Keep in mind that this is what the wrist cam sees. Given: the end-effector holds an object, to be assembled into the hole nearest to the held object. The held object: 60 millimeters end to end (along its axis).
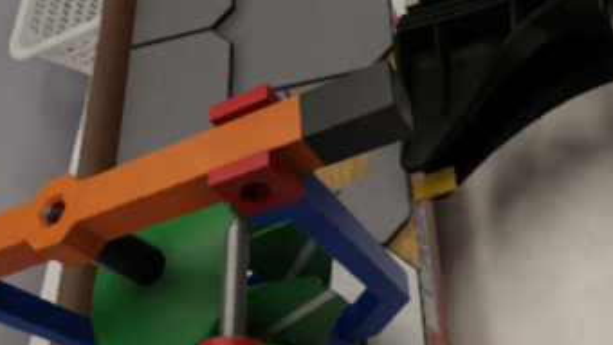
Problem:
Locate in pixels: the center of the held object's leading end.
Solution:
[237, 220]
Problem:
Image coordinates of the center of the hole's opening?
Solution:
[256, 192]
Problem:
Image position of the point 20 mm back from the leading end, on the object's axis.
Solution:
[234, 296]
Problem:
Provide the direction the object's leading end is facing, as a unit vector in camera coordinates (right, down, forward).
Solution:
[0.00, -0.91, 0.41]
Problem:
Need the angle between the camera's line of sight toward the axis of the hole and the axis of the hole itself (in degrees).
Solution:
57
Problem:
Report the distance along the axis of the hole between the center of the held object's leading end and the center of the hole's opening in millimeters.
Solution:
8.8 mm
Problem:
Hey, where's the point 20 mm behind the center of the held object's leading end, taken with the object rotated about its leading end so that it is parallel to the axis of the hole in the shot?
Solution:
[237, 294]
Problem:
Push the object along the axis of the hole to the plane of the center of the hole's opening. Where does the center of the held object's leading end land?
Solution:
[237, 190]
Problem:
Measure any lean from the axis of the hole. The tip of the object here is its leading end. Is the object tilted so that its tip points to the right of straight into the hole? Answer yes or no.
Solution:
yes
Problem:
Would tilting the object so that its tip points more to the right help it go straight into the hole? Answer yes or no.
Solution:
no
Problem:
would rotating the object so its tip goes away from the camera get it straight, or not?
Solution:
yes
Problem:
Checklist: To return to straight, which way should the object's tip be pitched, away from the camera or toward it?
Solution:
The tip should be pitched 3° away from the camera.
